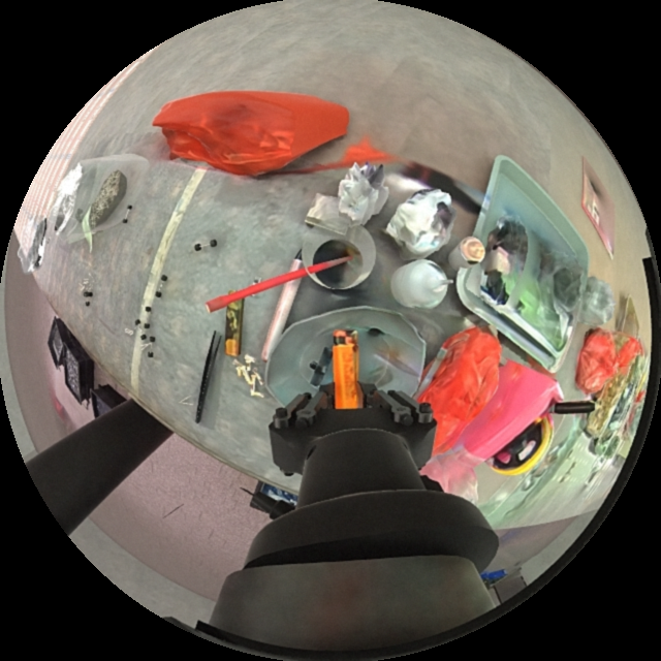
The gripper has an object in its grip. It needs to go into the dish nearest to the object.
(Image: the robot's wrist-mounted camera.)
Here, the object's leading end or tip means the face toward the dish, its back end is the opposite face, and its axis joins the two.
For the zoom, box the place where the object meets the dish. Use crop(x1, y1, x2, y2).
crop(210, 180, 510, 480)
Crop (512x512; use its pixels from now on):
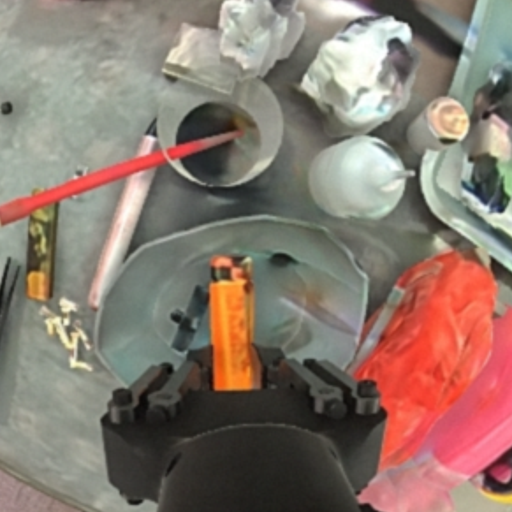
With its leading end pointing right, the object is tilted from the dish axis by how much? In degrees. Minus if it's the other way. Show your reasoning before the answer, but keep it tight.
Leading end at (231, 324)
10 mm back along its center line: (232, 329)
If it were straight, that would be at (232, 329)
The difference has a component of 0.1 px left
At about 1.78 px/mm, that's 0.1 / 1.78 = 0.1 mm
Its back end leans asin(0.1 / 10) = 1° that way, so its leading end points right
So: 1
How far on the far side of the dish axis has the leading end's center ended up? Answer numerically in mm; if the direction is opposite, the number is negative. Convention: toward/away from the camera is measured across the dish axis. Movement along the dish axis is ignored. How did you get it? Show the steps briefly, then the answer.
Leading end at (231, 324), dish at (232, 326)
Gap along the axis ≈ 0.2 mm
Pushed straight in, it lands at (231, 324)
Its miss has a component of 2.2 px toward the camera
Scale that way ≈ 1.6 px/mm
Offset = 2.2 / 1.6 = 1.4 mm
So: -1.4
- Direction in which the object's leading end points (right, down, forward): [0.03, -0.15, 0.99]
